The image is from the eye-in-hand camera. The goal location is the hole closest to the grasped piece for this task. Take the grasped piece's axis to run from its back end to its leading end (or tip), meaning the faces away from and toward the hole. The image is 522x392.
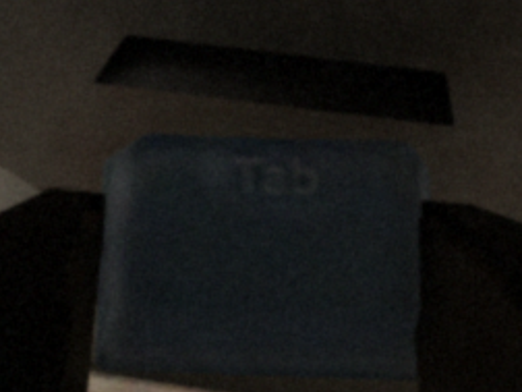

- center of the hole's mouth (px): [277, 80]
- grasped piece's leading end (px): [270, 144]
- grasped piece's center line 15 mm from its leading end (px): [271, 326]
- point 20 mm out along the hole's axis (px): [252, 332]
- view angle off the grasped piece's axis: 71.8 degrees
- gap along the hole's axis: 3.2 mm
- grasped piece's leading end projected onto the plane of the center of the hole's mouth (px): [273, 108]
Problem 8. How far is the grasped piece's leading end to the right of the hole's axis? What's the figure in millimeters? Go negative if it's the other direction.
-0.1
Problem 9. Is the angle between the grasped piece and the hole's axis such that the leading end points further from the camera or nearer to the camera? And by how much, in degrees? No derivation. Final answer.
0.0 degrees
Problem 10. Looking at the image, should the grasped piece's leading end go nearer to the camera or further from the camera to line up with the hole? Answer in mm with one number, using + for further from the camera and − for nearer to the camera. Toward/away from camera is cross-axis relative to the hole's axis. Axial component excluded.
-6.5
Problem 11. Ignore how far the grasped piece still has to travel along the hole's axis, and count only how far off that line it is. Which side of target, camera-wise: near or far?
Far.
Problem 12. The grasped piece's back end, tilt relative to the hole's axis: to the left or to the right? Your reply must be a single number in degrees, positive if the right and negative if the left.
5.8
